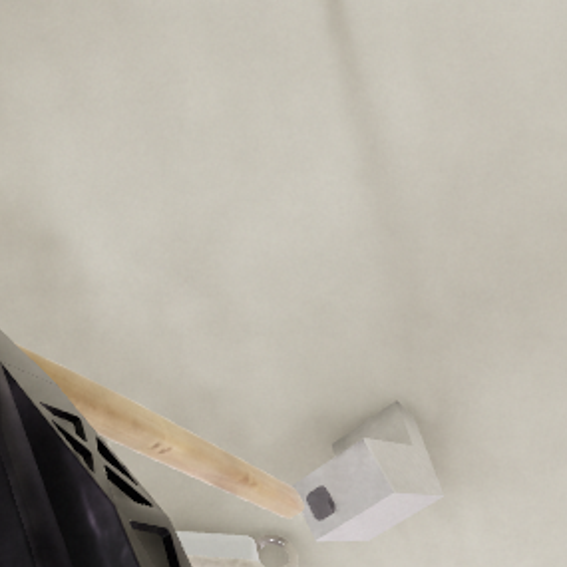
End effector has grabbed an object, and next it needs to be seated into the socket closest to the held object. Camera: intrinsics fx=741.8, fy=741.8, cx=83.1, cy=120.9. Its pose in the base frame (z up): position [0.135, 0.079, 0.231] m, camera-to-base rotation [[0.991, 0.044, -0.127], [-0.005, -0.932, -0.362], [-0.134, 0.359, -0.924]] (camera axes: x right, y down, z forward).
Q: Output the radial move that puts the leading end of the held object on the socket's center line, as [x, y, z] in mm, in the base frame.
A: [-0.6, 0.0, -0.7]
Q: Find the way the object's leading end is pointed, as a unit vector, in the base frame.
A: [0.47, -0.73, -0.50]
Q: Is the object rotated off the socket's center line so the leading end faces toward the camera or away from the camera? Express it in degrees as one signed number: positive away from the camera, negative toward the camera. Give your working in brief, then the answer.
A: Leading end at [291, 503]
50 mm back along its center line: [223, 470]
If it were straight, that would be at [188, 499]
The difference has a component of 32.7 px toward the camera
At about 3.17 px/mm, that's 32.7 / 3.17 = 10.3 mm
Its back end leans asin(10.3 / 50) = 12° that way, so its leading end points away from the camera
=> 12
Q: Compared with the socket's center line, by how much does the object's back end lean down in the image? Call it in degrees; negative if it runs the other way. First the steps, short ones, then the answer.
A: Leading end at [291, 503]
50 mm back along its center line: [223, 470]
If it were straight, that would be at [188, 499]
The difference has a component of 30.5 px up in the image
At about 4.35 px/mm, that's 30.5 / 4.35 = 7.0 mm
Its back end leans asin(7.0 / 50) = 8° that way, so its leading end points down in the image
=> -8
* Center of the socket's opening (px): [320, 503]
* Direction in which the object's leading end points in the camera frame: [0.54, 0.52, 0.67]
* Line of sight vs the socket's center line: 29°
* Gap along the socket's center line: 18.2 mm
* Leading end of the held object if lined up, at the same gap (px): [289, 501]
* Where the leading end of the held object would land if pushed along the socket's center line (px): [322, 505]
